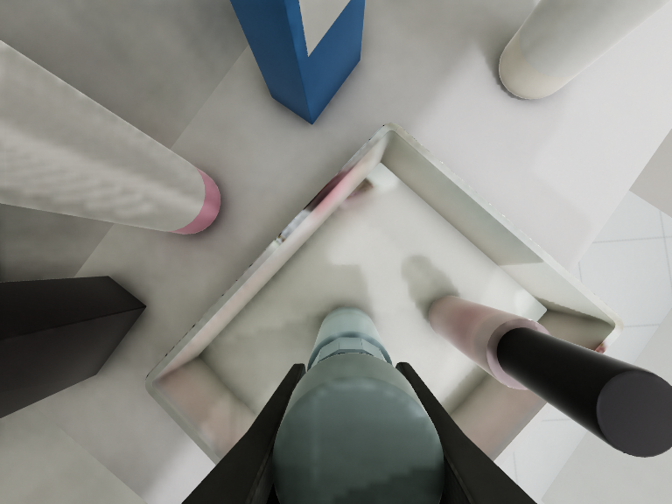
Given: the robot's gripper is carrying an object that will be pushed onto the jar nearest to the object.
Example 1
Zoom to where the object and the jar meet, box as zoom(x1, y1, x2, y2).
zoom(250, 240, 510, 500)
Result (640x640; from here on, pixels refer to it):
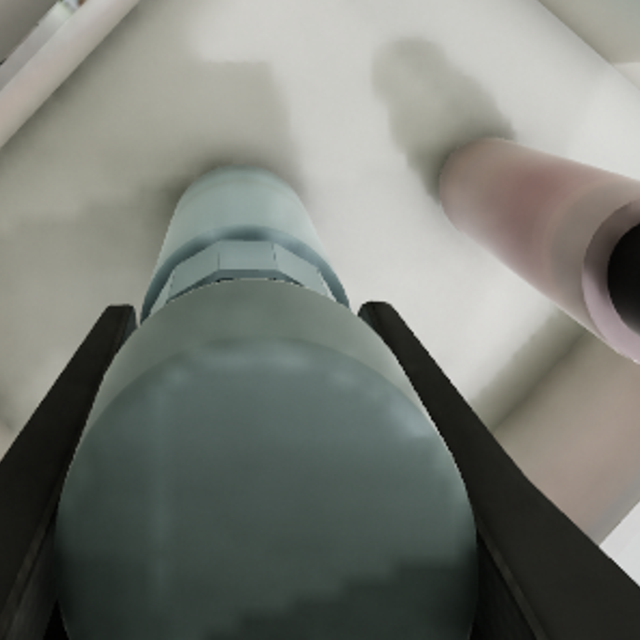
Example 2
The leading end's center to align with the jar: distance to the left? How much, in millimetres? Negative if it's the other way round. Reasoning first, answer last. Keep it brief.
Leading end at (254, 442), jar at (249, 383)
Gap along the axis ≈ 15.3 mm
Pushed straight on, it lands at (250, 368)
Its miss has a component of 1.9 px to the right
Scale that way ≈ 6.35 px/mm
Offset = 1.9 / 6.35 = 0.3 mm
Answer: 0.3
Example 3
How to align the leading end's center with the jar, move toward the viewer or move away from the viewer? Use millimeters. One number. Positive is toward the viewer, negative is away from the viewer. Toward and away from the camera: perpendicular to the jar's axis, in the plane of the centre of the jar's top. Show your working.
Leading end at (254, 442), jar at (249, 383)
Gap along the axis ≈ 15.3 mm
Pushed straight on, it lands at (250, 368)
Its miss has a component of 15.6 px toward the viewer
Scale that way ≈ 6.56 px/mm
Offset = 15.6 / 6.56 = 2.4 mm
Answer: -2.4
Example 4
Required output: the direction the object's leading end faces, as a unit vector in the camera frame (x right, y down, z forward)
[0.03, 0.05, 1.00]
